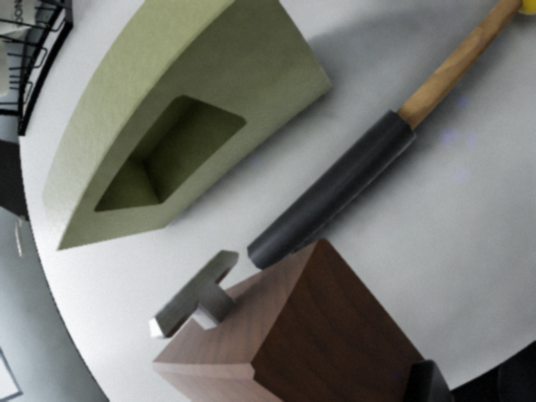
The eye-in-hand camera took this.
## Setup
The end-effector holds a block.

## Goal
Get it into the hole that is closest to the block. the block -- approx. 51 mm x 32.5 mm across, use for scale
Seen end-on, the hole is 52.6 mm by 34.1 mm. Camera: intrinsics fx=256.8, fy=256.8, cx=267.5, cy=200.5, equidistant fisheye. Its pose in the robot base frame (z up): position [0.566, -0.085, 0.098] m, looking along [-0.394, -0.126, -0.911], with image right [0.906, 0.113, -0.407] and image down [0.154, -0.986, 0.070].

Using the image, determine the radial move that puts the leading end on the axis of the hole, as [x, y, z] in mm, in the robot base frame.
[-3.3, -2.9, -18.5]
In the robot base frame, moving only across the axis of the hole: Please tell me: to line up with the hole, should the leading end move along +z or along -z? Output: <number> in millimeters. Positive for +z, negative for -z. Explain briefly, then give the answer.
Move right ≈ 9.3 mm, along [0.55, 0.49, -0.68]
Move to the far side ≈ 16.6 mm, along [-0.51, -0.45, -0.73]
z: 9.3 × -0.68 + 16.6 × -0.73 = -18.4 mm
Final answer: -18.4
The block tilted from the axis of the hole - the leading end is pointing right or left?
left
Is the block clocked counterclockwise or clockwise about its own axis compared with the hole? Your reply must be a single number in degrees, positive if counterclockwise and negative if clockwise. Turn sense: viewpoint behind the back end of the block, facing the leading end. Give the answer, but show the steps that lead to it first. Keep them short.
Across its leading end, its midline runs from (148, 321) to (219, 250)
Matched to the hole, that would run from (153, 318) to (213, 255)
So it's rolled about 14° counterclockwise
Final answer: 14
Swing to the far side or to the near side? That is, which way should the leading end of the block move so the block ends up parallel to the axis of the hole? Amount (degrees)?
8° to the far side
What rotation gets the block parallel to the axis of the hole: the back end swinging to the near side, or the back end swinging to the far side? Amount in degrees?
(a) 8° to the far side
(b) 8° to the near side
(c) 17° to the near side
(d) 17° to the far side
b
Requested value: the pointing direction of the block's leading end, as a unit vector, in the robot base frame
[-0.69, 0.67, 0.26]
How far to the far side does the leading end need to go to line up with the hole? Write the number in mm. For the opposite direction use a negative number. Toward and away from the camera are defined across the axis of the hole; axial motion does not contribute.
16.6
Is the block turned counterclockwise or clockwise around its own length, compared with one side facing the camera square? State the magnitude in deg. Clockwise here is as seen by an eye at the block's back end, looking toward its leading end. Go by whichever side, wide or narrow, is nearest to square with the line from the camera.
28° clockwise
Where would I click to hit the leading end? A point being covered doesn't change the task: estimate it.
(187, 282)
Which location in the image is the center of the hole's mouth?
(166, 165)
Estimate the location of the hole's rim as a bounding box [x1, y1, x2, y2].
[92, 93, 250, 212]
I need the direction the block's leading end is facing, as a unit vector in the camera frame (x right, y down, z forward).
[-0.66, -0.75, -0.05]
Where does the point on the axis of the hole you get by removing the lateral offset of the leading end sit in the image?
(220, 267)
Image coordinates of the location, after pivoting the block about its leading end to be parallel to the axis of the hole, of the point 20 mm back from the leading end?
(234, 357)
